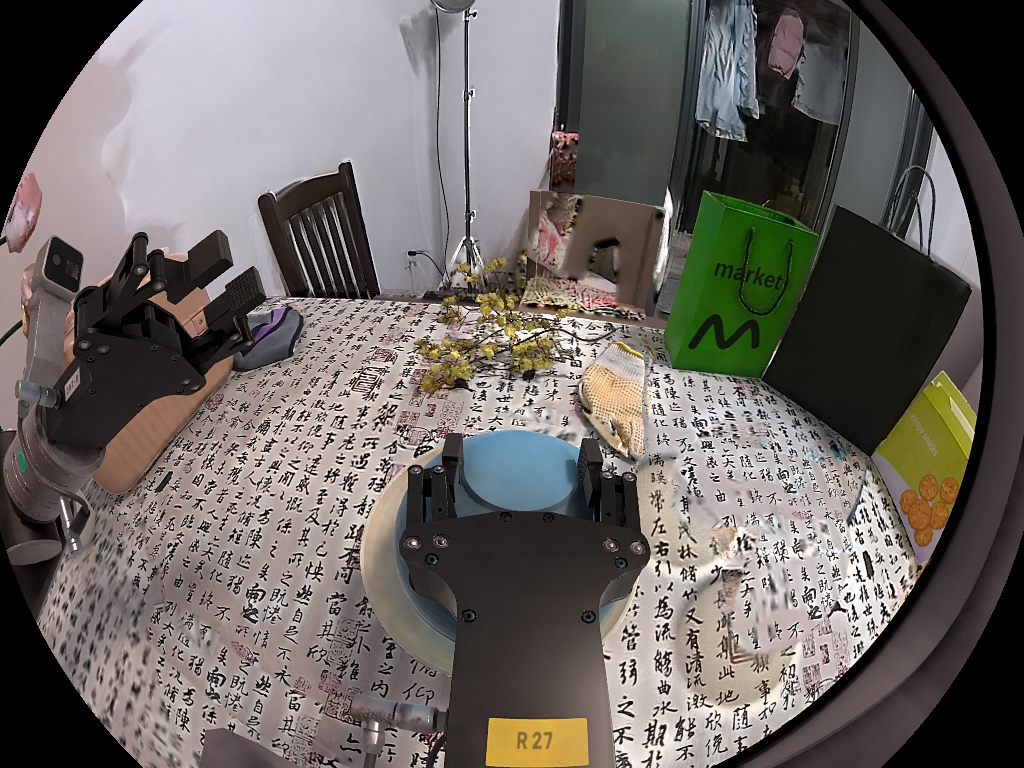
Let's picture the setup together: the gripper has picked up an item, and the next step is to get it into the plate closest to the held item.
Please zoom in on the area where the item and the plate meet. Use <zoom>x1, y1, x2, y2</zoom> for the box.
<zoom>260, 228, 800, 768</zoom>
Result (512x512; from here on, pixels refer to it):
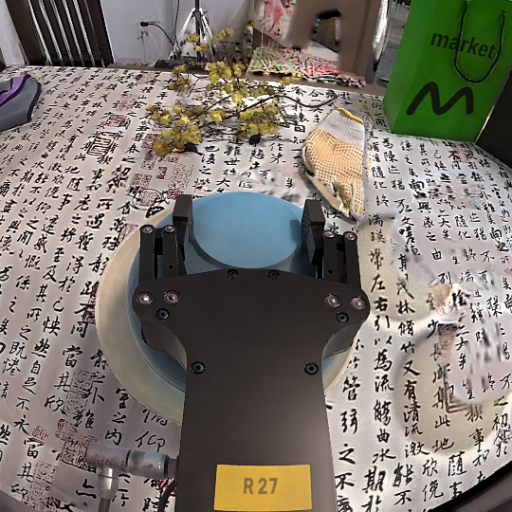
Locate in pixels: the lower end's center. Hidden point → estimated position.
(239, 302)
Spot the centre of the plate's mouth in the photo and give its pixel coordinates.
(227, 297)
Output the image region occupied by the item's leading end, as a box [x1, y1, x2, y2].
[129, 226, 347, 406]
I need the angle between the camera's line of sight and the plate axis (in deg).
23°
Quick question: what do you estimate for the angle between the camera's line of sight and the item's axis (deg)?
33°
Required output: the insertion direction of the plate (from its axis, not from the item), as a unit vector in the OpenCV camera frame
[-0.03, 0.74, 0.67]
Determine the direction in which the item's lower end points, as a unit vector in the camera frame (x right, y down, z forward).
[-0.05, 0.85, 0.52]
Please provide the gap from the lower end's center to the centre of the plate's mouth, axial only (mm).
17.1 mm
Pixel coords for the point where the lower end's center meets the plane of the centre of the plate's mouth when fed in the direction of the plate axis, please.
(239, 310)
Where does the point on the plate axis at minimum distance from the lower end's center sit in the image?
(227, 288)
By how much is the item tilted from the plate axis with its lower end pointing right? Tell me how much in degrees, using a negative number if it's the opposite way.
-1
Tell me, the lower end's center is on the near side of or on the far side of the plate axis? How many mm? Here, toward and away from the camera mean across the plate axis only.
Near side, 10.2 mm
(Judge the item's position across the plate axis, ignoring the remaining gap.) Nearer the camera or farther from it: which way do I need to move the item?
Farther from it.
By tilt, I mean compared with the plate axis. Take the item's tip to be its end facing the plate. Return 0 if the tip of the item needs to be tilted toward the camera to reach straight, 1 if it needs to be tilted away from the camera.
1
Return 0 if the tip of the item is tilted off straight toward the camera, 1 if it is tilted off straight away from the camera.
0
